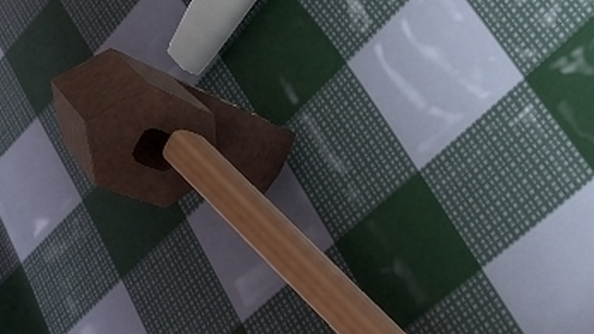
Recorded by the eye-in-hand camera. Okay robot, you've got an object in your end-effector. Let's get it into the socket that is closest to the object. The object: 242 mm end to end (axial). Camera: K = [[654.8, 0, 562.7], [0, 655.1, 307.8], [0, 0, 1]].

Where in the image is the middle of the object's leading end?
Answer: [180, 144]
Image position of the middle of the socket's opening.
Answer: [157, 150]
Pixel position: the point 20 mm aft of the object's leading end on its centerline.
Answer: [250, 213]
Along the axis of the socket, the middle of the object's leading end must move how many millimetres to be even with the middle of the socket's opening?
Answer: 4 mm
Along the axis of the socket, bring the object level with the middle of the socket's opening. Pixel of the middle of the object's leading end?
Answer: [172, 136]
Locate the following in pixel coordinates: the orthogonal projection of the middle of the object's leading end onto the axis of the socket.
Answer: [165, 158]
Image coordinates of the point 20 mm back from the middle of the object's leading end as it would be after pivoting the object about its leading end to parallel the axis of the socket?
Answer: [229, 193]
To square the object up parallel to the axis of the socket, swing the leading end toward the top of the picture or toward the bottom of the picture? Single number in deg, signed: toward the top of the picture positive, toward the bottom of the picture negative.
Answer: -15
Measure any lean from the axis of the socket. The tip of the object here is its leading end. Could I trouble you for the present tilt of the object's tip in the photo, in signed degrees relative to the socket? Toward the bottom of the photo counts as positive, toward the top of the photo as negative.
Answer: -15°
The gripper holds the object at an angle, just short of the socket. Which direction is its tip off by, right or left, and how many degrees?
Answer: Left, 6 degrees
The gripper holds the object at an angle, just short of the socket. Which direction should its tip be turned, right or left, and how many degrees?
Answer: Right, 6 degrees
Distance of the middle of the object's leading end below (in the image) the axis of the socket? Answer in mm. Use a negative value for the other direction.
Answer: -2
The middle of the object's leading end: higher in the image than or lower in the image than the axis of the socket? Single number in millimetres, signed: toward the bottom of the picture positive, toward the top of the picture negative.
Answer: -2
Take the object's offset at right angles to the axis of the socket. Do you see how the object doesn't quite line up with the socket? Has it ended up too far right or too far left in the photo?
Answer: It's ended up too far right.
